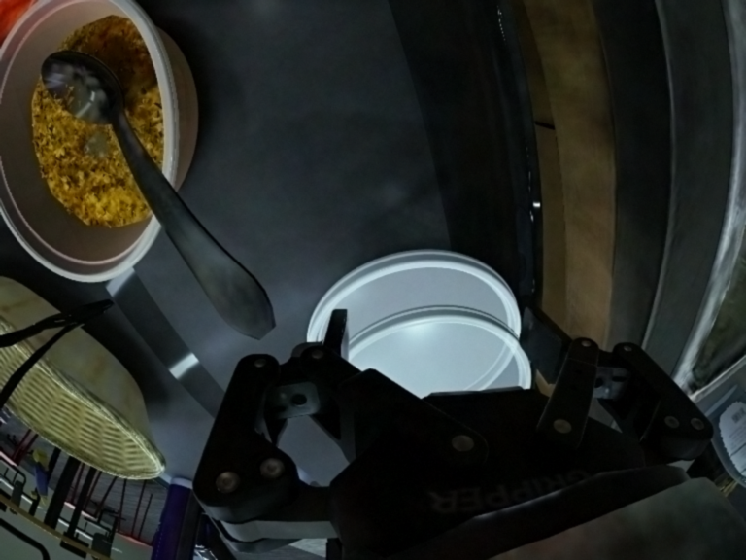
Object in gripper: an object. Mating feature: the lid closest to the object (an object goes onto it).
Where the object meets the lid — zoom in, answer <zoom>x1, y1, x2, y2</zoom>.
<zoom>200, 130, 620, 550</zoom>
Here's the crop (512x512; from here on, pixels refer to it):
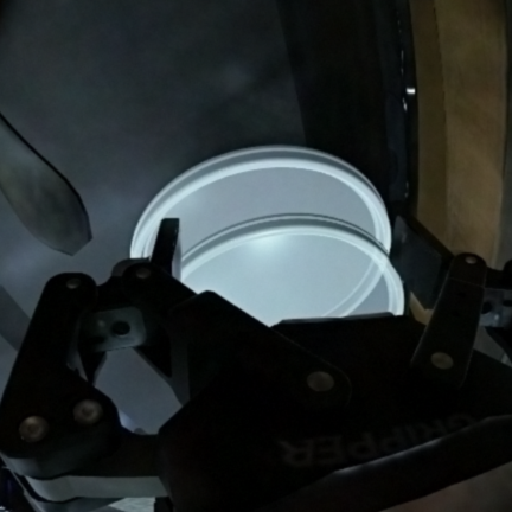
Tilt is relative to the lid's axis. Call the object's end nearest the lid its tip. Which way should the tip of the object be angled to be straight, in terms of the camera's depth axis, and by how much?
Toward the camera, 10°
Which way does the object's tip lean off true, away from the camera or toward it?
Away
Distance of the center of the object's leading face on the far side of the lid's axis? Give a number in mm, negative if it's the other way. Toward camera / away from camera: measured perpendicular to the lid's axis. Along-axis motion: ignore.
+24.5
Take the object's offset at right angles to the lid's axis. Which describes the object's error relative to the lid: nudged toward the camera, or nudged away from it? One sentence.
It's nudged away from the camera.
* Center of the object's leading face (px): (279, 326)
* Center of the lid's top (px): (266, 275)
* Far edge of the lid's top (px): (281, 346)
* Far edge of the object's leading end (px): (293, 397)
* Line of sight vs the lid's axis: 47°
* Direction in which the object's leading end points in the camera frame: [-0.02, -0.40, 0.92]
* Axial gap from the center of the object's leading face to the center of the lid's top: 11.4 mm
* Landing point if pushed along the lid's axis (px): (275, 308)
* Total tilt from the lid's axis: 10°
